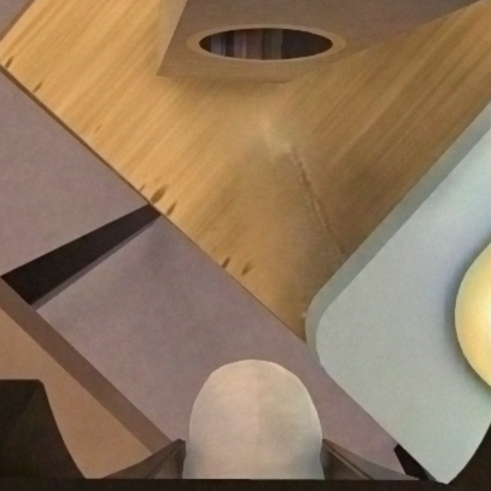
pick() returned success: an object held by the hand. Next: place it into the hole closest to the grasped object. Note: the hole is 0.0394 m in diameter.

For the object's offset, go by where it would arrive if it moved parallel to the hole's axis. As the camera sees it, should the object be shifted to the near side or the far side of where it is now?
the far side
